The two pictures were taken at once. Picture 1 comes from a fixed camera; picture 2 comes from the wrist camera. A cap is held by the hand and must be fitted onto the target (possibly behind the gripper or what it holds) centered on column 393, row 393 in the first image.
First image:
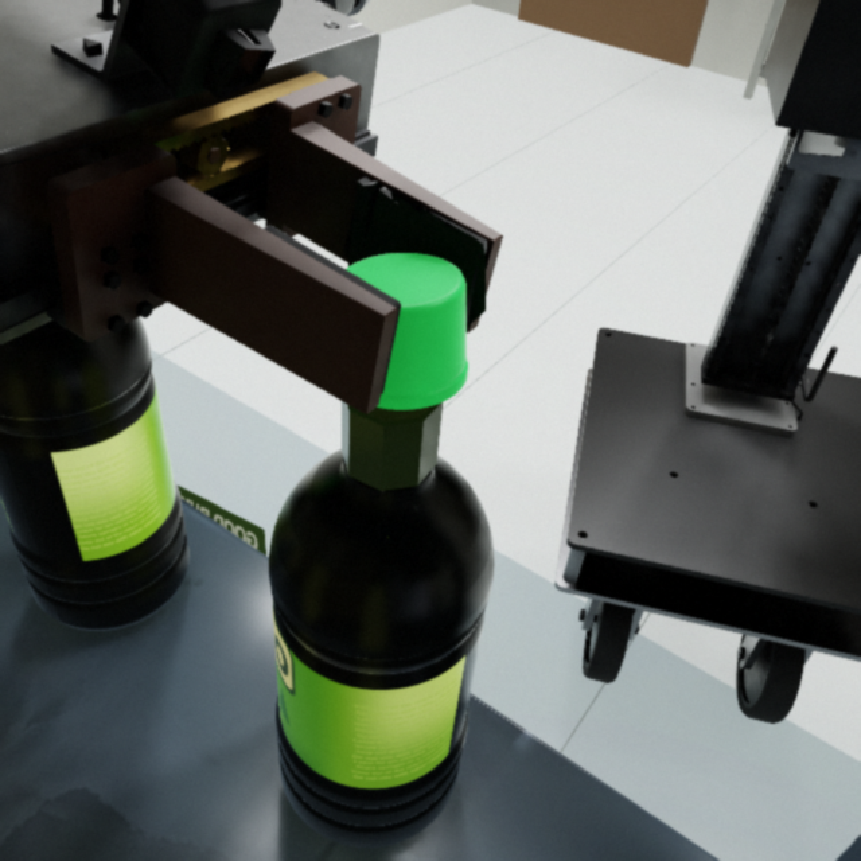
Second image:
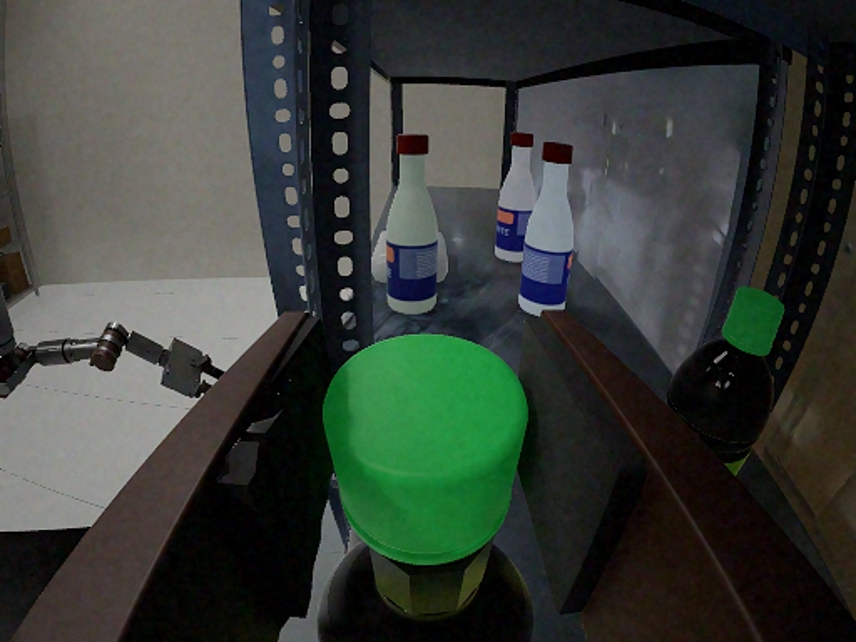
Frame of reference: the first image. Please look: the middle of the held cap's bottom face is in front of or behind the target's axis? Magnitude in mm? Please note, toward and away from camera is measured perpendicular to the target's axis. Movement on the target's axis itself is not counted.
0.6 mm in front
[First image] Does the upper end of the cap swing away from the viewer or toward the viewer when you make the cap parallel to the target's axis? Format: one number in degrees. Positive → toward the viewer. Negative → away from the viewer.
5
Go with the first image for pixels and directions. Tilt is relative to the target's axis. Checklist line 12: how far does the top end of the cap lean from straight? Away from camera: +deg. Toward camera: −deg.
5°
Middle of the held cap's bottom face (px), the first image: [404, 373]
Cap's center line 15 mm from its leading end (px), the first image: [402, 318]
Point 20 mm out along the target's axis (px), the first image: [397, 325]
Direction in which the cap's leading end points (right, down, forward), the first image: [0.01, 0.80, 0.60]
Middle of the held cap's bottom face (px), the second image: [425, 488]
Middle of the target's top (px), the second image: [429, 519]
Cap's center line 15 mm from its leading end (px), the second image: [425, 438]
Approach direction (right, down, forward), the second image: [-0.02, 0.87, 0.49]
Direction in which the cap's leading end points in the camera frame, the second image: [0.00, 0.81, 0.59]
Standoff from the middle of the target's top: 6.7 mm
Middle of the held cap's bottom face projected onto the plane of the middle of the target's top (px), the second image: [425, 509]
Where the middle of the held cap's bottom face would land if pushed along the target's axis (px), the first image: [402, 395]
